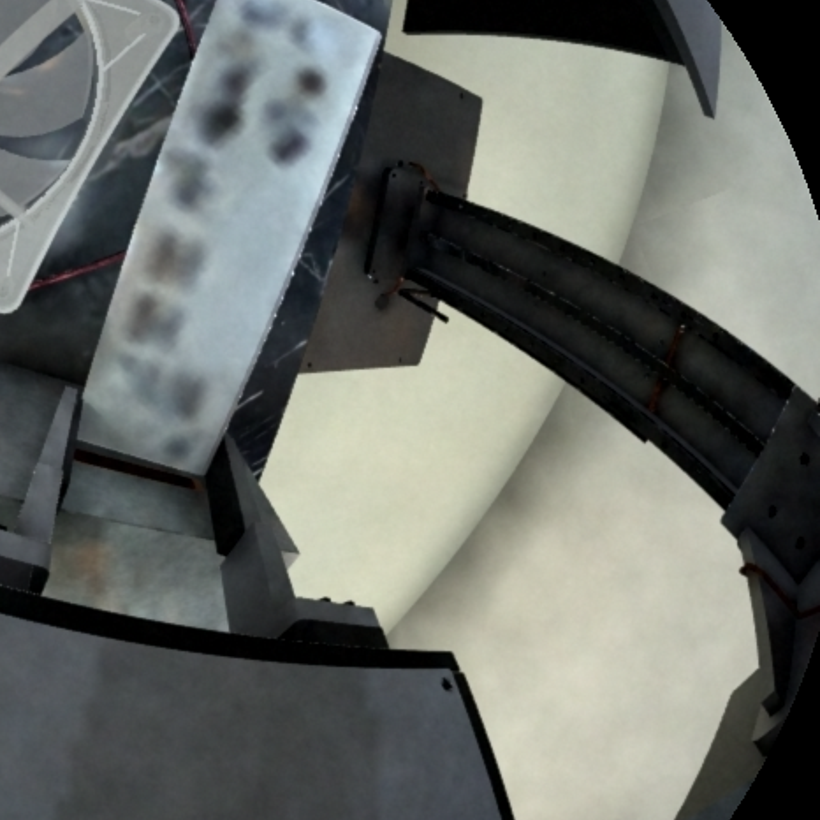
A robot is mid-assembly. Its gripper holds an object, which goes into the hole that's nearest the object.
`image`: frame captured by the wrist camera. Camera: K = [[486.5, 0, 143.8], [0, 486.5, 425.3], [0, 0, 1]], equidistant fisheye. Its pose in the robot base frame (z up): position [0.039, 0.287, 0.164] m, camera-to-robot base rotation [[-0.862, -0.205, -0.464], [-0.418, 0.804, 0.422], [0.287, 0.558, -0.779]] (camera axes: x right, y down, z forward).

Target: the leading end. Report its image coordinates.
[138, 456]

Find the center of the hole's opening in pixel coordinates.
[132, 469]

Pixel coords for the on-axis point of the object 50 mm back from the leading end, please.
[189, 322]

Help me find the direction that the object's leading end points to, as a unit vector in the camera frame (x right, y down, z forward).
[-0.32, 0.86, 0.41]

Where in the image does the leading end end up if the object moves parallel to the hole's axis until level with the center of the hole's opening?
[131, 471]

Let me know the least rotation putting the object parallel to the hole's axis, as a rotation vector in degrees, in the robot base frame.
[-4, 0, -5]

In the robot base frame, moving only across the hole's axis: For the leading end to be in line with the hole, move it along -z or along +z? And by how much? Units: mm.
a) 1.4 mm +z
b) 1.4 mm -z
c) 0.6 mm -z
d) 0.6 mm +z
b

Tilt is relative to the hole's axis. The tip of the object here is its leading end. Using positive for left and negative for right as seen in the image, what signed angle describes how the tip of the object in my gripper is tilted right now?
-6.6°

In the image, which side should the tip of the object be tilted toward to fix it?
Left

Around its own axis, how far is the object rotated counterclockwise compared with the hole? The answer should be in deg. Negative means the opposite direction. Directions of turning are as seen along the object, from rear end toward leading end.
-14.9

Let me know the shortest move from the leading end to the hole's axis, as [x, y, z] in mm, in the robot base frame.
[-0.8, 0.0, -1.4]
